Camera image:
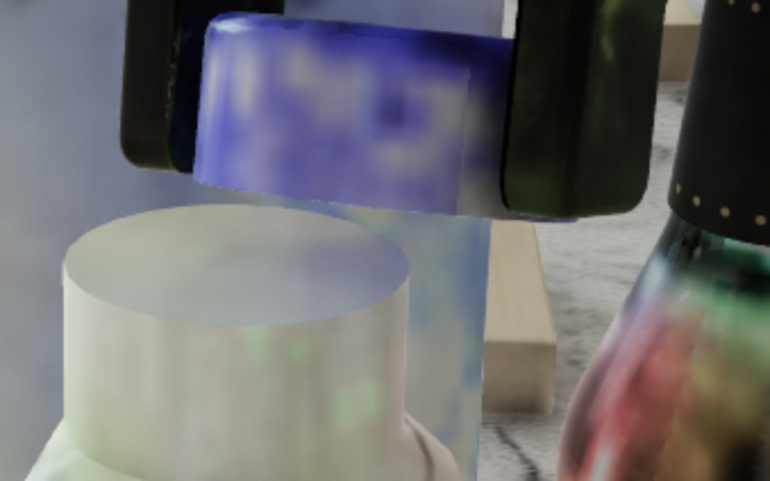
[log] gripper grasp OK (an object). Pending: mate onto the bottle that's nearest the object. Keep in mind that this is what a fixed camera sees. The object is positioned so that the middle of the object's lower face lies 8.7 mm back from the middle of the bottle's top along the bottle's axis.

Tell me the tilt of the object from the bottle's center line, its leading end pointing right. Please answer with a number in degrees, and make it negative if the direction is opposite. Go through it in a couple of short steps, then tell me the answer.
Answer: Leading end at (385, 203)
10 mm back along its center line: (395, 104)
If it were straight, that would be at (390, 108)
The difference has a component of 6.1 px right
At about 9.97 px/mm, that's 6.1 / 9.97 = 0.6 mm
Its top leans asin(0.6 / 10) = 3° that way, so its leading end points left
Final answer: -3
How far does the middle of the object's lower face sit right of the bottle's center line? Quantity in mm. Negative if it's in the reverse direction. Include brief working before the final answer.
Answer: Leading end at (385, 203), bottle at (236, 261)
Gap along the axis ≈ 8.7 mm
Pushed straight on, it lands at (381, 283)
Its miss has a component of 146.0 px right
Scale that way ≈ 9.72 px/mm
Offset = 146.0 / 9.72 = 15.0 mm
Final answer: 15.0
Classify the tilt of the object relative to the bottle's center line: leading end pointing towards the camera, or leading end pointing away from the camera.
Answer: Towards
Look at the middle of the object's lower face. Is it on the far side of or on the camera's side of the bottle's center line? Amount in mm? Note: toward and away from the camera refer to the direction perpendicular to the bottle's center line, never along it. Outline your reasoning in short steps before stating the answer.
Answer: Leading end at (385, 203), bottle at (236, 261)
Gap along the axis ≈ 8.7 mm
Pushed straight on, it lands at (381, 283)
Its miss has a component of 16.3 px towards the camera
Scale that way ≈ 3.48 px/mm
Offset = 16.3 / 3.48 = 4.7 mm
Final answer: Camera's side, 4.7 mm
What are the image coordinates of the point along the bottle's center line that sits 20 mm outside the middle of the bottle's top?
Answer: (242, 76)
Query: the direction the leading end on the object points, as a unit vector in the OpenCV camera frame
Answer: [-0.10, 0.99, 0.11]
